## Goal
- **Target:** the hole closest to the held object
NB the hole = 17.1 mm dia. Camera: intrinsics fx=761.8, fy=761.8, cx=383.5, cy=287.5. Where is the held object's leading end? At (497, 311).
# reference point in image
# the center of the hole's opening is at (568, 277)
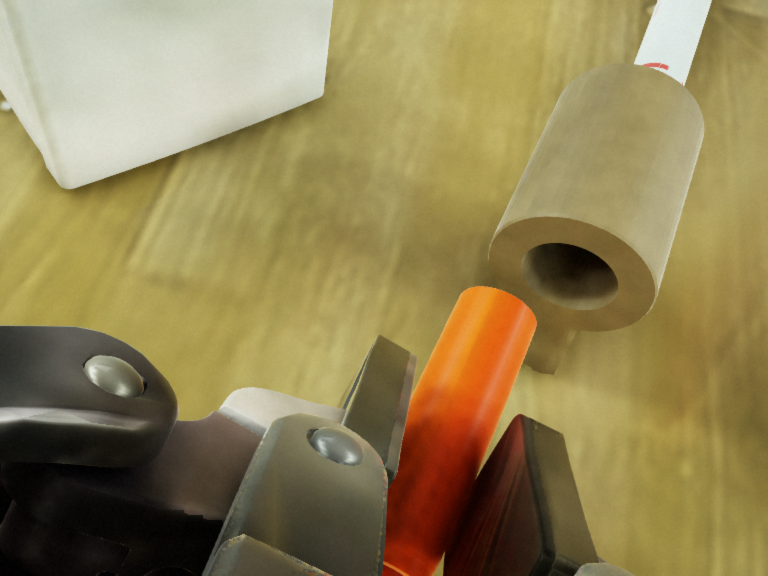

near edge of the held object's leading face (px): (505, 290)
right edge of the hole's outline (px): (615, 296)
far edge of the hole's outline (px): (555, 304)
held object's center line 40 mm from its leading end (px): (403, 526)
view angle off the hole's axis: 51°
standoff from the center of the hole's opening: 10.8 mm
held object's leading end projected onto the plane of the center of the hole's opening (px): (517, 266)
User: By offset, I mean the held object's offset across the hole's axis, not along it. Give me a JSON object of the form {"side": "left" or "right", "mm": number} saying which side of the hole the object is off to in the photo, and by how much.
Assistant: {"side": "left", "mm": 8.9}
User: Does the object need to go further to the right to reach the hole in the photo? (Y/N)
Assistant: Y
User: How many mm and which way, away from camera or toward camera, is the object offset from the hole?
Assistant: 2.1 mm away from the camera.
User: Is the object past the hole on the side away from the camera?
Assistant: Yes
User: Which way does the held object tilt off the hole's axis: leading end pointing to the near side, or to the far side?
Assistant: near side
